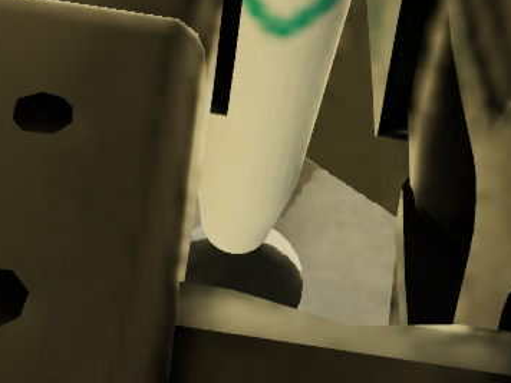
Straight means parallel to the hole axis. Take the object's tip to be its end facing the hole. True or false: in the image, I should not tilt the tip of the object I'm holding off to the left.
True
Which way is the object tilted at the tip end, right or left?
Left
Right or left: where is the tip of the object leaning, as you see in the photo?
left
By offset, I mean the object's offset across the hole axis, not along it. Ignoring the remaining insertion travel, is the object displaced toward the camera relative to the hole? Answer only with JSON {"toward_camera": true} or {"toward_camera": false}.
{"toward_camera": false}
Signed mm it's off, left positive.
-2 mm
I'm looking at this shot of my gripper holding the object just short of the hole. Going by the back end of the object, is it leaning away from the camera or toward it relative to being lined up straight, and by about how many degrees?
Toward the camera, 5°
